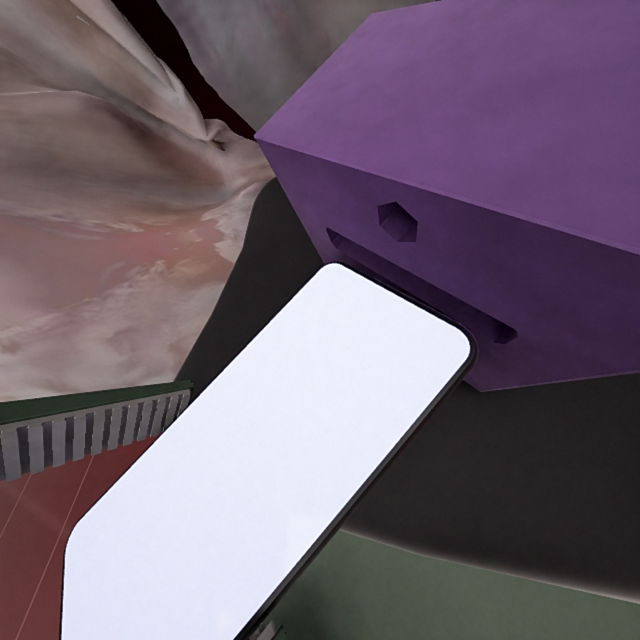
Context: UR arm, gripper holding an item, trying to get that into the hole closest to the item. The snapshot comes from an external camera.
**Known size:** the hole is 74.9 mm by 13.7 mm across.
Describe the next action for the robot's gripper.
Tilt the item's back end 3° farther from the camera, pivoting on its leading end. Twist it 5° clockwise, as seen from its back end. Shift the item 2.8 mm left and 6.7 mm closer to the camera. Then slide it straight in.
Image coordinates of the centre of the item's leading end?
(393, 291)
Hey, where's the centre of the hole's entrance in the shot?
(397, 276)
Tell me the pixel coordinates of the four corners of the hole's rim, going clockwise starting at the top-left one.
(324, 225), (523, 333), (500, 346), (333, 246)
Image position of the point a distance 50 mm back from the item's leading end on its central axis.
(307, 387)
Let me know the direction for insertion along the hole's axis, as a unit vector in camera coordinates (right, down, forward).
[0.68, -0.73, 0.03]
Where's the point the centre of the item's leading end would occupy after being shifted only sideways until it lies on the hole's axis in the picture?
(392, 281)
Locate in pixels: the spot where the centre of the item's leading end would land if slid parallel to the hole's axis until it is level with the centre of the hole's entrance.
(398, 286)
